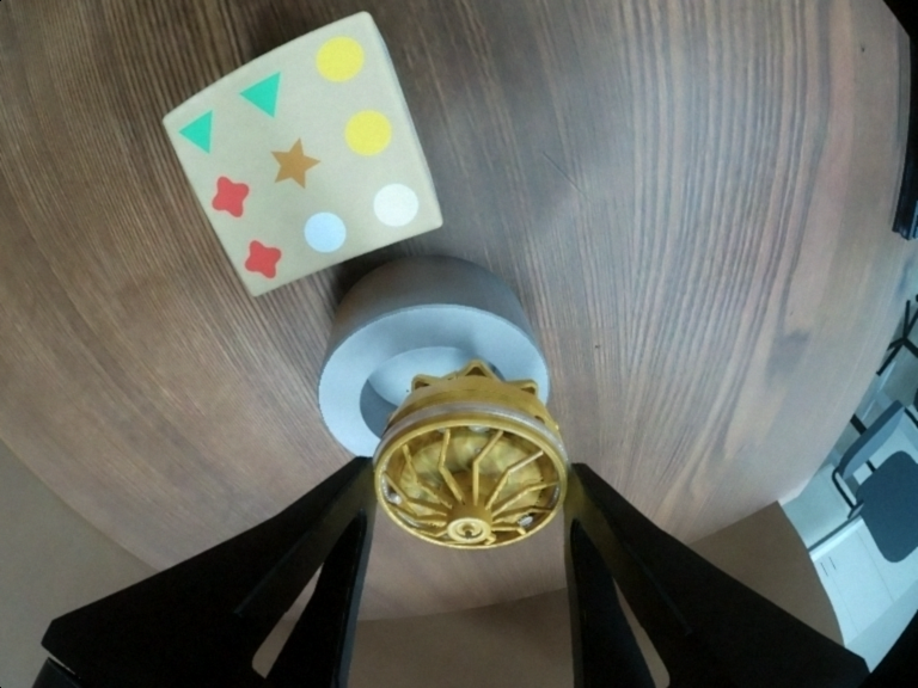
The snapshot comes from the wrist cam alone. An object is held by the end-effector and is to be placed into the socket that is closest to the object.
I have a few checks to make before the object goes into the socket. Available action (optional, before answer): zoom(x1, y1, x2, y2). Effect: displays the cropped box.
zoom(140, 140, 620, 620)
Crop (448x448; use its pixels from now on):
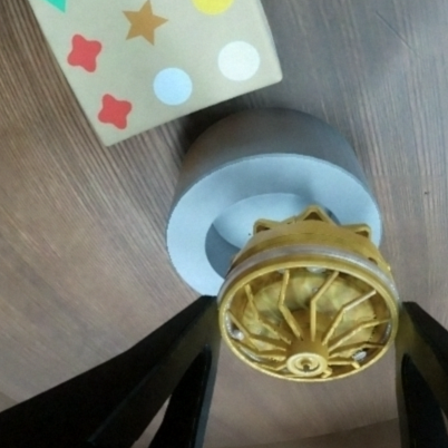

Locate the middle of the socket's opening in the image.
(275, 249)

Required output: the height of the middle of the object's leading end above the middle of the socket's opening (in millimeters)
19.9 mm

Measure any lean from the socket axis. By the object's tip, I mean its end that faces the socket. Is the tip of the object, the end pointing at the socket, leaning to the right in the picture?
Yes

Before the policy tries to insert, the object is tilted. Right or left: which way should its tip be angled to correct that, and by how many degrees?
Left, 8 degrees

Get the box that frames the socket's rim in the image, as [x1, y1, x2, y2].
[204, 193, 344, 293]

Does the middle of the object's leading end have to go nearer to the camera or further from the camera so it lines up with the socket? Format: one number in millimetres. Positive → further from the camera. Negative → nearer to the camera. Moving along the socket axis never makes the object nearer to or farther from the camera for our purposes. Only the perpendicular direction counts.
7.6

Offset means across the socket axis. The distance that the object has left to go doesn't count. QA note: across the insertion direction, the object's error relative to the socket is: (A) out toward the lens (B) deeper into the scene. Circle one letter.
A

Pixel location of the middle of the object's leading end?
(309, 273)

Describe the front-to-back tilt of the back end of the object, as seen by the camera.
Leaning toward the camera

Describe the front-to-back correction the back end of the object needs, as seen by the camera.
Leaning away from the camera

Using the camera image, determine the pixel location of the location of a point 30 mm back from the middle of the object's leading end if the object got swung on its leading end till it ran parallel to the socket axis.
(324, 357)

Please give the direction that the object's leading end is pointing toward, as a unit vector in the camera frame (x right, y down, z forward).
[0.05, -0.44, 0.89]

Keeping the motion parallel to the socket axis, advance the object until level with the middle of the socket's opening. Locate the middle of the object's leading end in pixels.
(302, 231)

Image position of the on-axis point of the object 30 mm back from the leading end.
(307, 346)
